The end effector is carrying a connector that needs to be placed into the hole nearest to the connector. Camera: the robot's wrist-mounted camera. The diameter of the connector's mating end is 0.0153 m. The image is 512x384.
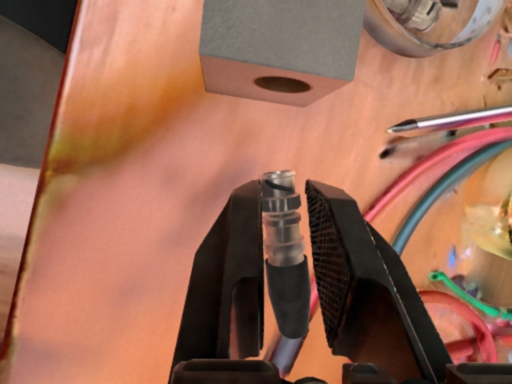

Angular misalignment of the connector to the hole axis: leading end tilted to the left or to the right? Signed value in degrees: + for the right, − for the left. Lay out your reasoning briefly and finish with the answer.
Leading end at x=276, y=172
50 mm back along its center line: x=291, y=308
If it were straight, that would be at x=257, y=310
The difference has a component of 33.6 px to the right
At about 2.77 px/mm, that's 33.6 / 2.77 = 12.1 mm
Its rear end leans asin(12.1 / 50) = 14° that way, so its leading end points to the left
Final answer: -14
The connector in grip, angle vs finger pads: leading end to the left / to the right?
left
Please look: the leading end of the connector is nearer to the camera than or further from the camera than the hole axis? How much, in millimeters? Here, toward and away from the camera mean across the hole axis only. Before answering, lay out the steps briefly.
Leading end at x=276, y=172, hole at x=282, y=85
Gap along the axis ≈ 30.3 mm
Pushed straight in, it lands at x=288, y=81
Its miss has a component of 4.5 px nearer to the camera
Scale that way ≈ 0.8 px/mm
Offset = 4.5 / 0.8 = 5.6 mm
Final answer: 5.6 mm nearer
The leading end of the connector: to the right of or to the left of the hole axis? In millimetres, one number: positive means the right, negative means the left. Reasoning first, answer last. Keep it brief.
Leading end at x=276, y=172, hole at x=282, y=85
Gap along the axis ≈ 30.3 mm
Pushed straight in, it lands at x=288, y=81
Its miss has a component of 5.6 px to the right
Scale that way ≈ 2.94 px/mm
Offset = 5.6 / 2.94 = 1.9 mm
Final answer: 1.9
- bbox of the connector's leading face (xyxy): [257, 169, 295, 175]
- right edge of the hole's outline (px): x=310, y=88
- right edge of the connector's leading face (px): x=295, y=170
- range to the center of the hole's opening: 11.0 cm
